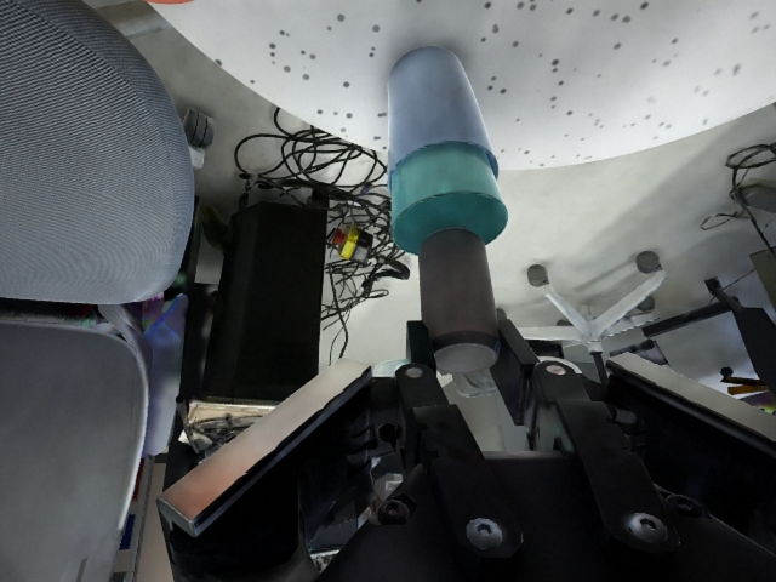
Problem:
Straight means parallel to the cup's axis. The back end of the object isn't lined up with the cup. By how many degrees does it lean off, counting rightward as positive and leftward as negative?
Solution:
-2°

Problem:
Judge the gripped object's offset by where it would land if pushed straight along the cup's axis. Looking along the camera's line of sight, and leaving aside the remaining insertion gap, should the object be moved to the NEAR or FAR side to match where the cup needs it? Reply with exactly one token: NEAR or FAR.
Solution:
NEAR

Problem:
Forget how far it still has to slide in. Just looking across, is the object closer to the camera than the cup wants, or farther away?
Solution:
farther away

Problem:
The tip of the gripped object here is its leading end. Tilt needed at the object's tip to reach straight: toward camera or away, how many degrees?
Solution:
Toward, 10°
